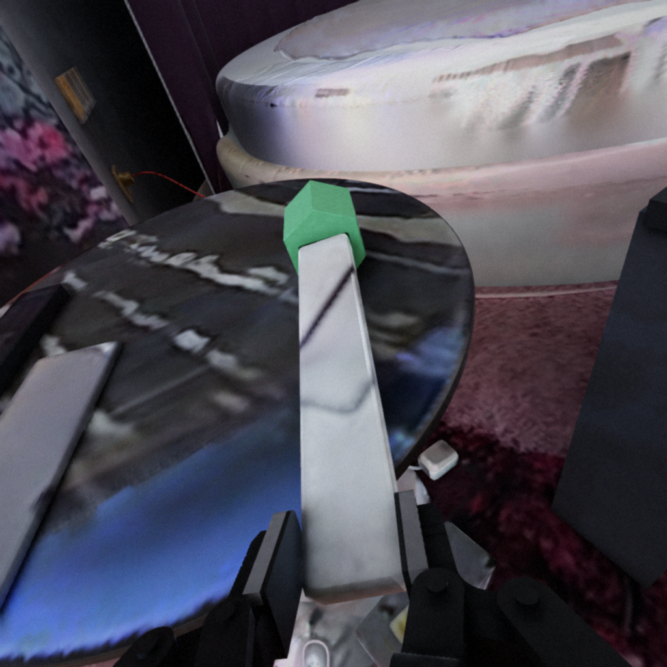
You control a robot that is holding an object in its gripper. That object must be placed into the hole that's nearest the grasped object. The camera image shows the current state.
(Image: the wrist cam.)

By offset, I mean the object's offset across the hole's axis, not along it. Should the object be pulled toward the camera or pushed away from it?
pushed

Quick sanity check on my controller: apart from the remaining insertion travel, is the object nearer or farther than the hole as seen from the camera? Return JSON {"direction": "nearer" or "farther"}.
{"direction": "nearer"}

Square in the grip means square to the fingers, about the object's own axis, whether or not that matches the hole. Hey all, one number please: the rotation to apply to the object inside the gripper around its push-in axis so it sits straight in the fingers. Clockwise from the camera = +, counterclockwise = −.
4°

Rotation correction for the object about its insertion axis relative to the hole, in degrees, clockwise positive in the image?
+2

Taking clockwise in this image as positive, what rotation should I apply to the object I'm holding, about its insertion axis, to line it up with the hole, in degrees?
+2°

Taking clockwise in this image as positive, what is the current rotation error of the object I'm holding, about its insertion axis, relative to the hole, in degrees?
-2°

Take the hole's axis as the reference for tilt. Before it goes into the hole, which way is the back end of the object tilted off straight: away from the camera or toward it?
The back end is tilted 2° away from the camera.

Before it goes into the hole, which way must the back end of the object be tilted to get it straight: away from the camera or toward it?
The back end must be tilted 2° toward the camera.

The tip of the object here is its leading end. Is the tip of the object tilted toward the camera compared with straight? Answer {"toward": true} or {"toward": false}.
{"toward": true}
